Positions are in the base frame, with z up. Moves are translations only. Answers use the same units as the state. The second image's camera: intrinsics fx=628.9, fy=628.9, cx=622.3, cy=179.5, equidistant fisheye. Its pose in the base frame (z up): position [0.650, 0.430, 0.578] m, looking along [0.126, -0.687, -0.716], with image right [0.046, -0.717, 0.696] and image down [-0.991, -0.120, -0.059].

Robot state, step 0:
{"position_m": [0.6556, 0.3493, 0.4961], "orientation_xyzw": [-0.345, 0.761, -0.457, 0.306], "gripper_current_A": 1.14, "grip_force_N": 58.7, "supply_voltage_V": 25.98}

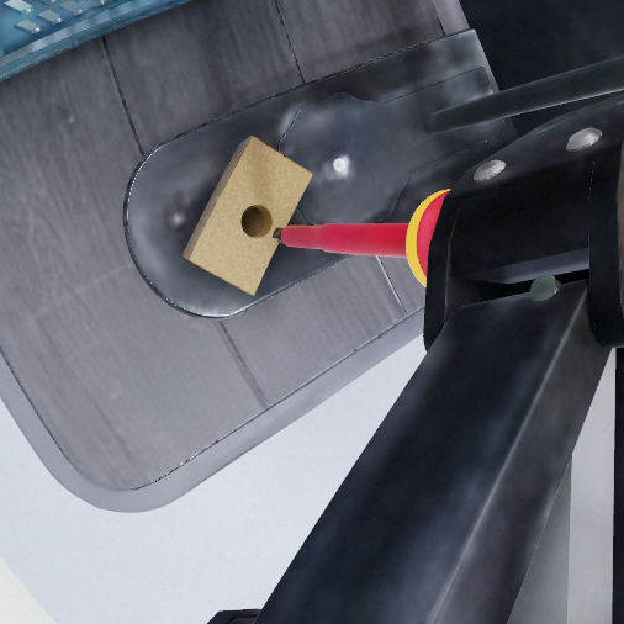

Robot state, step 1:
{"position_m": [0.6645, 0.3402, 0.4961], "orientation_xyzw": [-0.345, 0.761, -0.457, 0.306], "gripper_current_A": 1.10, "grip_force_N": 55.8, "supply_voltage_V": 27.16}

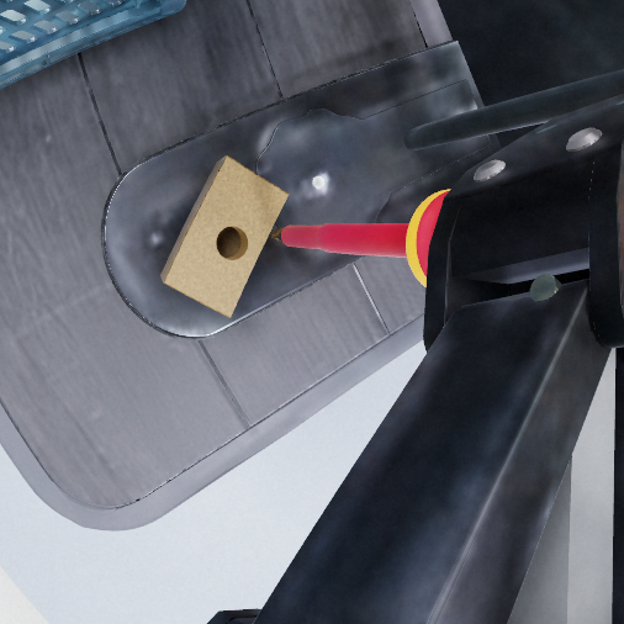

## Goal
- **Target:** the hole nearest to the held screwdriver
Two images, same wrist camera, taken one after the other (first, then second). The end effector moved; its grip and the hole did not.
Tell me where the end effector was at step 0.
[0.6556, 0.3493, 0.4961]
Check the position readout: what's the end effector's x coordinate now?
0.6645 m
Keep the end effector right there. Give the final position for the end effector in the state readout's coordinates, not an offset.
[0.6645, 0.3402, 0.4961]
